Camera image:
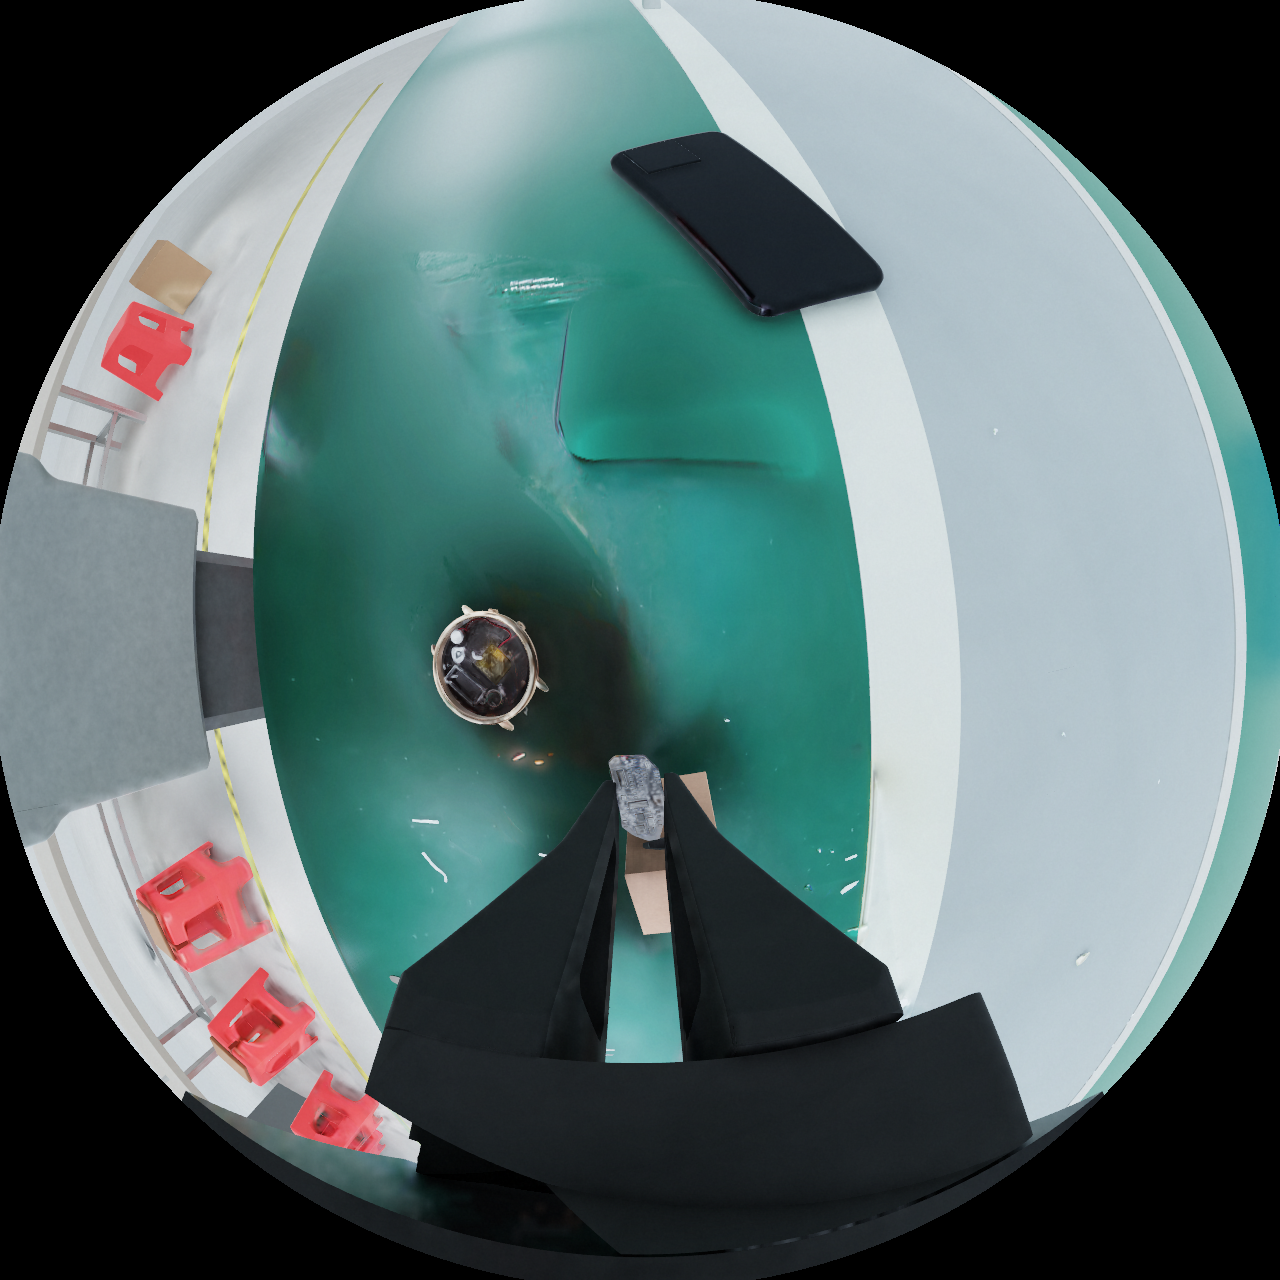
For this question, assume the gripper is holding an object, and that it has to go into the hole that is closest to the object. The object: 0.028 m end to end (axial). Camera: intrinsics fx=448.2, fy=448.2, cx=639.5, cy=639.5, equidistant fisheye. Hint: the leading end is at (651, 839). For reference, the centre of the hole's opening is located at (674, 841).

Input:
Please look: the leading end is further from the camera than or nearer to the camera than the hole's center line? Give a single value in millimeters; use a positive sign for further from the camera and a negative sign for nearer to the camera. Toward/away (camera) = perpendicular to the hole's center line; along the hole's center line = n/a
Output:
-2
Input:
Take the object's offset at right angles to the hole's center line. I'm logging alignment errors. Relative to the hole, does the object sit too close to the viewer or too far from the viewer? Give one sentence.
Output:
It sits too close to the viewer.
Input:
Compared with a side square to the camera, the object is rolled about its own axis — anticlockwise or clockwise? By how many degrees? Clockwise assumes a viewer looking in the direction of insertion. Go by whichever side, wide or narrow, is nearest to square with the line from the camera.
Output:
10.0 degrees clockwise
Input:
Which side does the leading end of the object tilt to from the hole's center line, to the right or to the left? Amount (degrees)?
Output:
1.3 degrees right
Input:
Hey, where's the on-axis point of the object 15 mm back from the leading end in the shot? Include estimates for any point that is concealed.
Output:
(640, 797)
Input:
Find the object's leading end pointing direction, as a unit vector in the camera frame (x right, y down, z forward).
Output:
[0.20, 0.93, 0.30]
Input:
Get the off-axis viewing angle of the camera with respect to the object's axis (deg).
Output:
47.6
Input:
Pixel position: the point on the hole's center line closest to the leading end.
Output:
(672, 830)
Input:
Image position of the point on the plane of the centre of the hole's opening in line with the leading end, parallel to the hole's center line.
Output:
(654, 851)
